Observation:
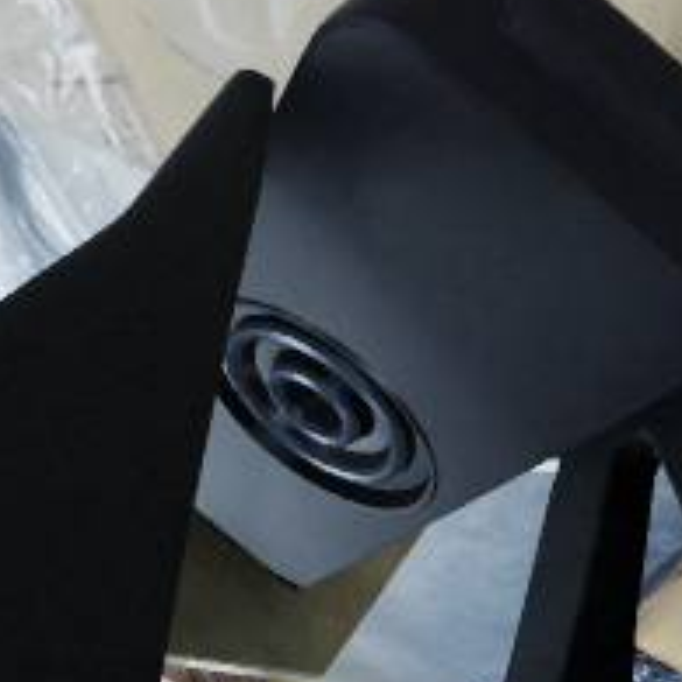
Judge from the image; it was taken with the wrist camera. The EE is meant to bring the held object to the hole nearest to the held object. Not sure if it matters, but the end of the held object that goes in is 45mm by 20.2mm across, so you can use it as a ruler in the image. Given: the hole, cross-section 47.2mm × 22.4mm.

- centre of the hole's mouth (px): (236,473)
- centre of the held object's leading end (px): (236,477)
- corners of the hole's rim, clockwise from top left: (178,354), (362,507), (298,595), (105,435)
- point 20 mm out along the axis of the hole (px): (263,448)
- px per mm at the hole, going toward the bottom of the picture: 5.0
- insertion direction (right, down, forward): [-0.36, 0.39, 0.85]
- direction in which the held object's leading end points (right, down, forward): [-0.36, 0.41, 0.84]
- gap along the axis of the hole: 7.1 mm
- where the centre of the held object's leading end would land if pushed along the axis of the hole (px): (227,486)
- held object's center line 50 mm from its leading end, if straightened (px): (319,399)
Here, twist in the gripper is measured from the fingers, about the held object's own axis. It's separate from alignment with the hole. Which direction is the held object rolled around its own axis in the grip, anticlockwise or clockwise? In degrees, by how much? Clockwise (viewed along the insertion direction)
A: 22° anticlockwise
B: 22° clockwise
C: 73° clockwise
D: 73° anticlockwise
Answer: B
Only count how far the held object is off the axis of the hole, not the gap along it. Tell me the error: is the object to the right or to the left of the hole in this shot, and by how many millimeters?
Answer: To the left, 1.6 millimeters
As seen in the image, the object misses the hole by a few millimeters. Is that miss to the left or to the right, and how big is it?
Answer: To the left, 1.6 mm
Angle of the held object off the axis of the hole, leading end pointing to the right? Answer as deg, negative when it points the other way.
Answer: 0
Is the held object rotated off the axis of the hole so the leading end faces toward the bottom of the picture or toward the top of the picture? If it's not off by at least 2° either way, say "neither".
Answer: neither
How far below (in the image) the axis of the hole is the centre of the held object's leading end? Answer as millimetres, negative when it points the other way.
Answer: 2.7
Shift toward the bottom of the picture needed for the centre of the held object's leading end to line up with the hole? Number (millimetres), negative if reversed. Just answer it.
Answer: -2.7
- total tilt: 1°
